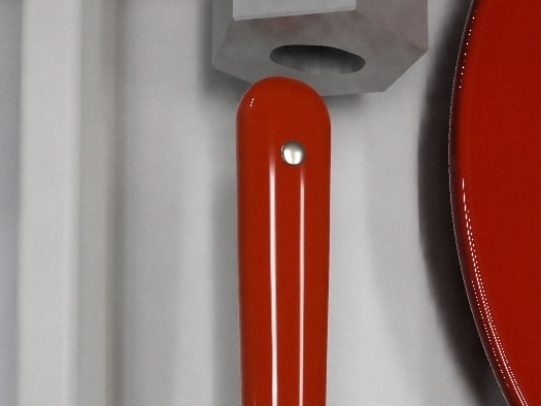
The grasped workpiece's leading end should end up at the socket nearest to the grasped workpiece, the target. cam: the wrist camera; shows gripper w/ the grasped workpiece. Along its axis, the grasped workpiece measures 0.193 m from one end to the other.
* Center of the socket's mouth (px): (318, 60)
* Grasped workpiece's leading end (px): (283, 78)
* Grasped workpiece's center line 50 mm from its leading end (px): (283, 332)
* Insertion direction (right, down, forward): [-0.01, -0.99, 0.11]
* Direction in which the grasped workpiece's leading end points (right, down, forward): [-0.01, -0.99, 0.12]
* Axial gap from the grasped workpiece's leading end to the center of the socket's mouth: 7.3 mm
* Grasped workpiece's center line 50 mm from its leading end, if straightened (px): (283, 332)
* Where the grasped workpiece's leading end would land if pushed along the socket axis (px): (283, 42)

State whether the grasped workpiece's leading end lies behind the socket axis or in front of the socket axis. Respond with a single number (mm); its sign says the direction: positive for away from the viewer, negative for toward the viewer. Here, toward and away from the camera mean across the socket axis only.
-7.6

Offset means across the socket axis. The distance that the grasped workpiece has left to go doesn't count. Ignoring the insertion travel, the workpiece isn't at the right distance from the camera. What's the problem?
It's too close to the camera.

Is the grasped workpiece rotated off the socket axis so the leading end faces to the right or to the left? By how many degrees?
0.0°
